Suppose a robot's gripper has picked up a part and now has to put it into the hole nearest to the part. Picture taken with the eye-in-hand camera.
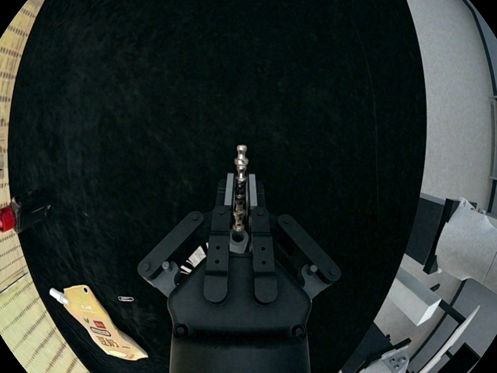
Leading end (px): (238, 228)
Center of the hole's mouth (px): (237, 236)
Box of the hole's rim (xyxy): [231, 231, 244, 242]
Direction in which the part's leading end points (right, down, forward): [-0.05, 0.93, 0.37]
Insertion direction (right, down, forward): [-0.17, 0.70, 0.70]
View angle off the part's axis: 56°
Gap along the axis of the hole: 6.2 mm
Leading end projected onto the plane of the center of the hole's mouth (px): (237, 232)

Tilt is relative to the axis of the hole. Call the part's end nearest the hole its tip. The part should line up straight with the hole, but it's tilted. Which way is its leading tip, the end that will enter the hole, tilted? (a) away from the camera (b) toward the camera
b

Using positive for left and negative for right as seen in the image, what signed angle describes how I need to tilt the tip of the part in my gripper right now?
10°

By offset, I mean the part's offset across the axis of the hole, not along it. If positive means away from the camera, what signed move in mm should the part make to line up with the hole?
-5.3 mm

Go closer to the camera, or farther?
Closer.
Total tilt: 24°
